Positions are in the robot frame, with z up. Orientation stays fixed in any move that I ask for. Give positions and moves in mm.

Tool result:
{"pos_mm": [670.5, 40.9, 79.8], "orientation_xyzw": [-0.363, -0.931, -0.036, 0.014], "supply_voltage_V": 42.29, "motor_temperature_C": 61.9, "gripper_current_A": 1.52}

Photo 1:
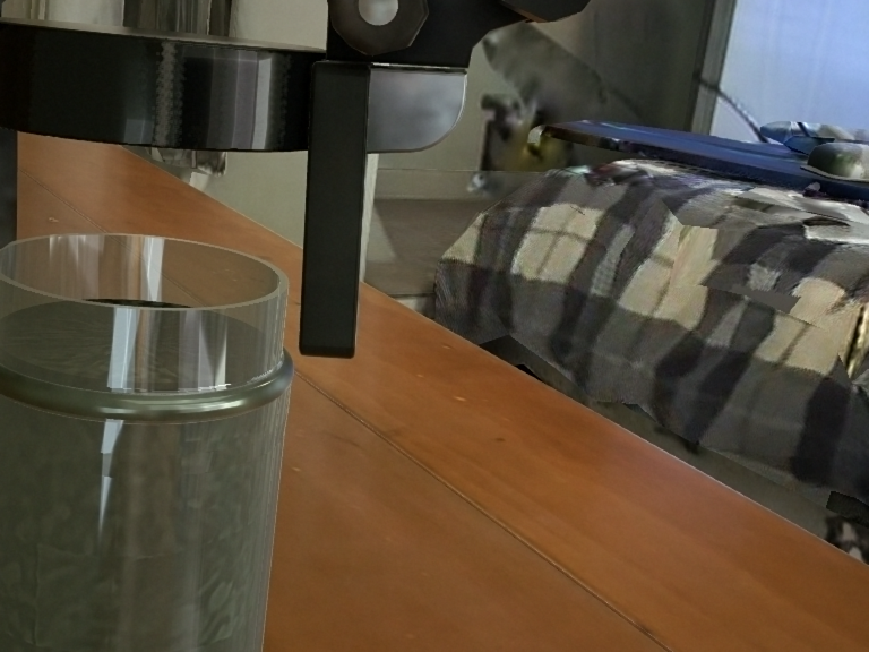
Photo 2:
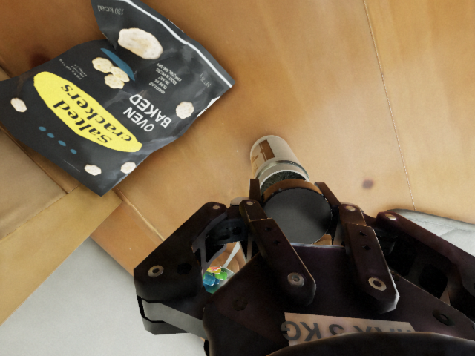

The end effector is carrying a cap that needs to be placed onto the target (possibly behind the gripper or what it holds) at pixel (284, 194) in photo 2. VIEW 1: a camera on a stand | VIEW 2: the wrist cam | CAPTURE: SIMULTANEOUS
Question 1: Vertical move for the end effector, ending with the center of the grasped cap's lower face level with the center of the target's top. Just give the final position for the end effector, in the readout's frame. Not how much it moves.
[670.5, 40.9, 60.9]
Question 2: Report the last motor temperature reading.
61.9 C
